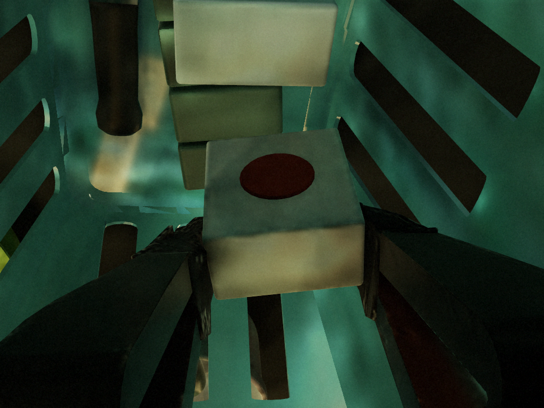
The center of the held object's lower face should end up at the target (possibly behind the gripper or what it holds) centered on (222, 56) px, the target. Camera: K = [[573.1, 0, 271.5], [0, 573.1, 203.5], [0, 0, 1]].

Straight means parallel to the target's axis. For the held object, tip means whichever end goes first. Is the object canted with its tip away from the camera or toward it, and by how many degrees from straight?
Tip away from the camera, 4°
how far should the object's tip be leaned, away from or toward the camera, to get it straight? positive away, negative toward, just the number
-4°
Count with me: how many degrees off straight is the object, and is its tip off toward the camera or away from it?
4 degrees, away from the camera.
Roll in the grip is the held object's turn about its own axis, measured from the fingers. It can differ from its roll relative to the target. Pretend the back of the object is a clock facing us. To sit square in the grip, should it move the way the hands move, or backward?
It should move the way the hands move, 2°.
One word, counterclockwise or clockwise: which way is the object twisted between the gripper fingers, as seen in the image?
counterclockwise
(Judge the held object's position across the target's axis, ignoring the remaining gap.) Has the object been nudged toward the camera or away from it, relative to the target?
Away from it
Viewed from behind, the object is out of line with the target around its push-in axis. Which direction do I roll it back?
Clockwise
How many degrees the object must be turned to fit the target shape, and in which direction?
3° clockwise
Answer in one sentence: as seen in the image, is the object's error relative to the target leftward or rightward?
Its error is rightward.
